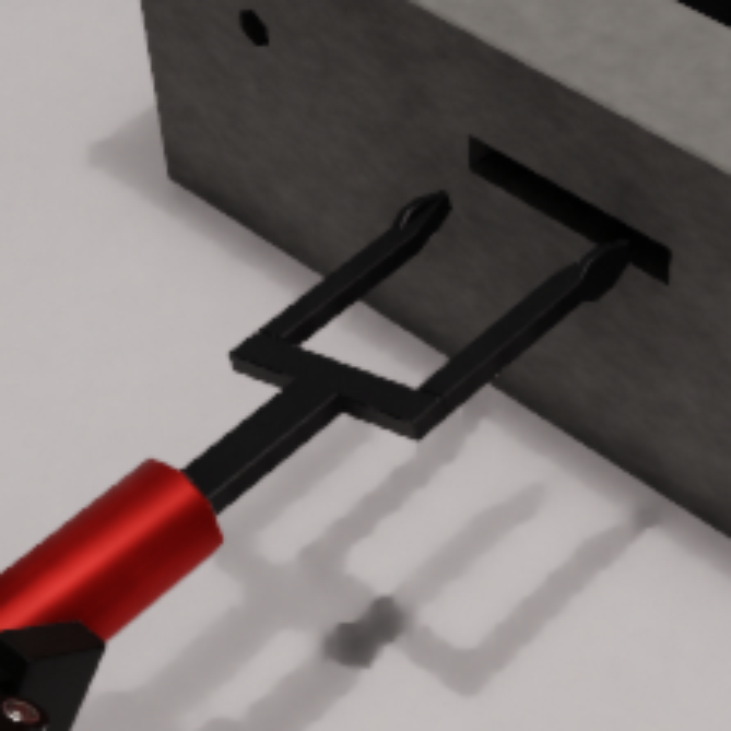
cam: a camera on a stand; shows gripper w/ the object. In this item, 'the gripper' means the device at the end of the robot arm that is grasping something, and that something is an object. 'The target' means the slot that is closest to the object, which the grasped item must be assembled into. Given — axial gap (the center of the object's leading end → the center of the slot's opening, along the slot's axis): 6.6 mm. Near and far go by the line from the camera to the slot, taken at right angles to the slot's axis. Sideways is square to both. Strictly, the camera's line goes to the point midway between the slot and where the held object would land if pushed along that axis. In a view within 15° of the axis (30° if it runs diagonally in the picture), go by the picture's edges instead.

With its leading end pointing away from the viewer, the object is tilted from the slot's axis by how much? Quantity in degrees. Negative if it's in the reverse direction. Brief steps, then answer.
If it were straight, the object would be seen about 56° from end-on
It's seen about 55° from end-on
Its tail end leans 56 - 55 = 1° toward the viewer, so its leading end points away from the viewer
Answer: 1
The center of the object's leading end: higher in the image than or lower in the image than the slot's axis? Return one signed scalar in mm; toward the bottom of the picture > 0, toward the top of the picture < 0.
-1.6
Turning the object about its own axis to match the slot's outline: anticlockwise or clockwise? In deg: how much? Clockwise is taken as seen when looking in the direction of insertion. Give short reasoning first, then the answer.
Across its leading end, its midline runs from (530, 212) to (536, 233)
Matched to the slot, that would run from (533, 213) to (533, 232)
So it's rolled about 18° anticlockwise
Answer: 18 degrees clockwise
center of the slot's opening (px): (566, 208)
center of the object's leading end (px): (533, 222)
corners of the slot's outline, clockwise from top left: (468, 133), (671, 249), (668, 286), (468, 169)
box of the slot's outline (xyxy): [468, 133, 671, 286]
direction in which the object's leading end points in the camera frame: [0.67, -0.55, 0.50]
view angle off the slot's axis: 55 degrees
